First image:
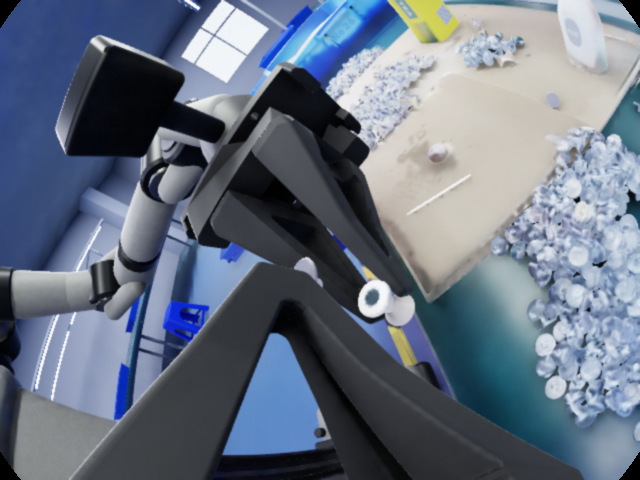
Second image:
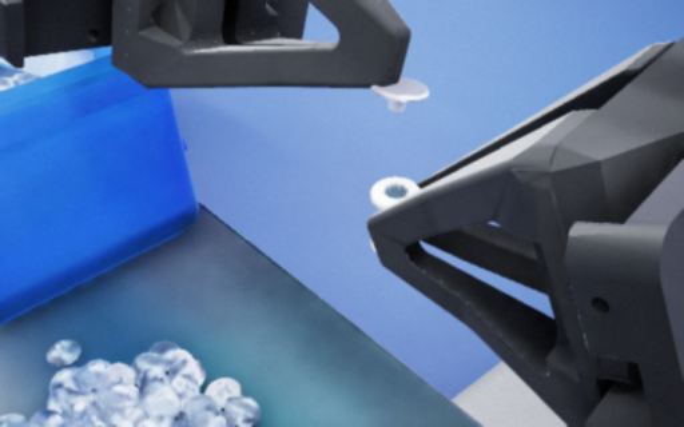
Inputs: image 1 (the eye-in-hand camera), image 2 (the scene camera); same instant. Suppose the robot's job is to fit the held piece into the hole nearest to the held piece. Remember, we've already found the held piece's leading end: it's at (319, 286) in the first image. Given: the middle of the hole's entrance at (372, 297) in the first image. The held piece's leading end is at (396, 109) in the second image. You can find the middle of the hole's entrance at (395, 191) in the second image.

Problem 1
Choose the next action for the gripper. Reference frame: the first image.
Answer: Tilt the held piece's back end 10° up in the image and 8° closer to the camera, pivoting on its leading end. Move the held piece 2.6 mm up in the image. Then slide it straight in.
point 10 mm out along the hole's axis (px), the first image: (353, 289)
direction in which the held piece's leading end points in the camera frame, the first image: [0.86, 0.22, 0.46]
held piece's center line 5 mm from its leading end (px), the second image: (399, 90)
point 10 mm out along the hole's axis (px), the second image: (395, 160)
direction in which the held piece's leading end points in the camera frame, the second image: [-0.12, 0.87, 0.48]
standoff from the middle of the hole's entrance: 23.1 mm
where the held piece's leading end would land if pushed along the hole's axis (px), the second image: (396, 186)
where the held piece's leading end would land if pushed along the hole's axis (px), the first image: (370, 304)
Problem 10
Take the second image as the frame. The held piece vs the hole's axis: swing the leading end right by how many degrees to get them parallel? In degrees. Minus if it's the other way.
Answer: 9
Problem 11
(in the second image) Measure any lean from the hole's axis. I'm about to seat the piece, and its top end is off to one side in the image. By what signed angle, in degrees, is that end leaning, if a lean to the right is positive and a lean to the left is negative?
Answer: 9°
